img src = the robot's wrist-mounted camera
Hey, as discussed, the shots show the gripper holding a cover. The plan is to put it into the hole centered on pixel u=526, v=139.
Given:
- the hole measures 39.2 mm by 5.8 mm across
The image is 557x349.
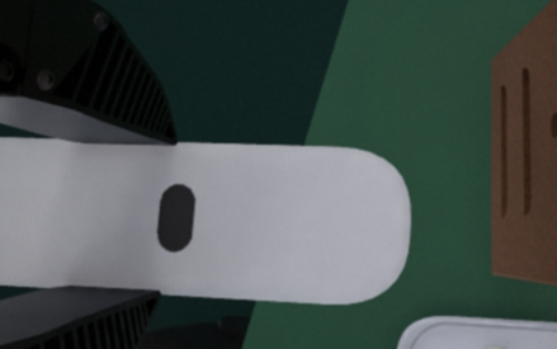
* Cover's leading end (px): (409, 227)
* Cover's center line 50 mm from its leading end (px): (214, 219)
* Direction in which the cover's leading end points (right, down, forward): [0.99, 0.02, -0.13]
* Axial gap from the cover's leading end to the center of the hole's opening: 30.9 mm
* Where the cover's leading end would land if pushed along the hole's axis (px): (530, 231)

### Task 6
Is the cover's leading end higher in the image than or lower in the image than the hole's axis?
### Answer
Lower

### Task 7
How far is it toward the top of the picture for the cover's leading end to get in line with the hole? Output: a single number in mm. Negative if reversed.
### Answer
+23.5

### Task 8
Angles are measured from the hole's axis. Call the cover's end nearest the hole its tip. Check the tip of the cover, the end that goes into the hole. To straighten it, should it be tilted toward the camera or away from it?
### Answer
Away from it

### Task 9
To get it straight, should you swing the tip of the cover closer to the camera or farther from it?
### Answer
farther

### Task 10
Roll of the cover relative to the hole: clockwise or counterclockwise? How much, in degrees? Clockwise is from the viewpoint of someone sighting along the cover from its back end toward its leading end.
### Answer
Clockwise, 3°

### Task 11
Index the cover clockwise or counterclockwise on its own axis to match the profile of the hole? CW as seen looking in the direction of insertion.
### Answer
Counterclockwise

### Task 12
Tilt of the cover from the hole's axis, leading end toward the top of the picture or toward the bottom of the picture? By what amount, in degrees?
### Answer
0°

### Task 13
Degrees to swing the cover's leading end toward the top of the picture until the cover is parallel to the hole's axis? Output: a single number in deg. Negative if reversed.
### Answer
0

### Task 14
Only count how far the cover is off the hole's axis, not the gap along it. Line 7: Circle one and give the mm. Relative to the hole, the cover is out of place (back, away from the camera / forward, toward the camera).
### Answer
Forward, toward the camera, 4.6 mm

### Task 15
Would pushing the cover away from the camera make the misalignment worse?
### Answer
No
